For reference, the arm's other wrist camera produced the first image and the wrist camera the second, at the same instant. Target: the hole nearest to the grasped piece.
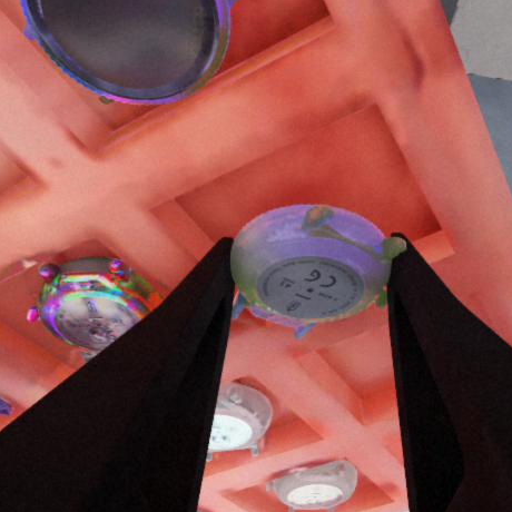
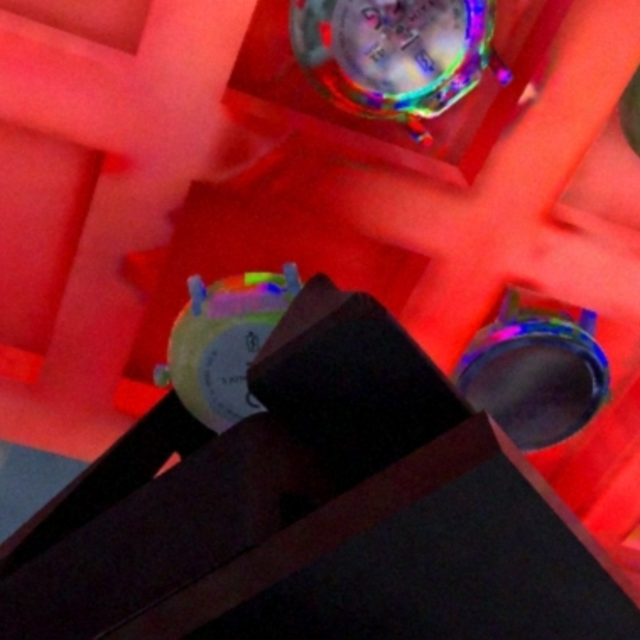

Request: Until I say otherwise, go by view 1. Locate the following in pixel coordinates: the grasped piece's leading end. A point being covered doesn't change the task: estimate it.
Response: [311, 254]
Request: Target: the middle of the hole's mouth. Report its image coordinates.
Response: [310, 233]
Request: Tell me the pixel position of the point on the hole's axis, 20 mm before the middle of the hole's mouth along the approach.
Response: [310, 287]
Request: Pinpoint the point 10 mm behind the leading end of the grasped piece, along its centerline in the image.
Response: [310, 286]
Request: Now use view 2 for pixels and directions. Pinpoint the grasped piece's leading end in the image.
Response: [260, 352]
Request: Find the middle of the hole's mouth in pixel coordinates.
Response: [262, 334]
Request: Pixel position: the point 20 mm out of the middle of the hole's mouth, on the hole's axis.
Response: [265, 388]
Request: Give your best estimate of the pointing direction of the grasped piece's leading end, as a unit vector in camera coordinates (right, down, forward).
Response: [0.04, -0.37, 0.93]
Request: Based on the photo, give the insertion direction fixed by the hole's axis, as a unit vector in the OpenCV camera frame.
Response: [-0.01, -0.48, 0.88]
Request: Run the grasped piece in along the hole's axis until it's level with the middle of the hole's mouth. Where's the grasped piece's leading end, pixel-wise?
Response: [259, 333]
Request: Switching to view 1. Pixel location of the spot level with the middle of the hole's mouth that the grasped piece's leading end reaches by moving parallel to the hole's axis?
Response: [311, 235]
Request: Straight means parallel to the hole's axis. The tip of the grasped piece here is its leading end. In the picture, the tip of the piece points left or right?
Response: right
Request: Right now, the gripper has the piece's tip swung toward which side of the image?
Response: Right
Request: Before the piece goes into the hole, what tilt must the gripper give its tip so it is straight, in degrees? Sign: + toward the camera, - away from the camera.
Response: -7.3°
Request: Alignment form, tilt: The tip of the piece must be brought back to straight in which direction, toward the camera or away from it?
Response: The tip must be brought back 7.3° away from the camera.
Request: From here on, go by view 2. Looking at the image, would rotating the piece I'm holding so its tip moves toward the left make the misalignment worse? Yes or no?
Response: No
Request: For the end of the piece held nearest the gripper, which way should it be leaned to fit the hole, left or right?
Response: right
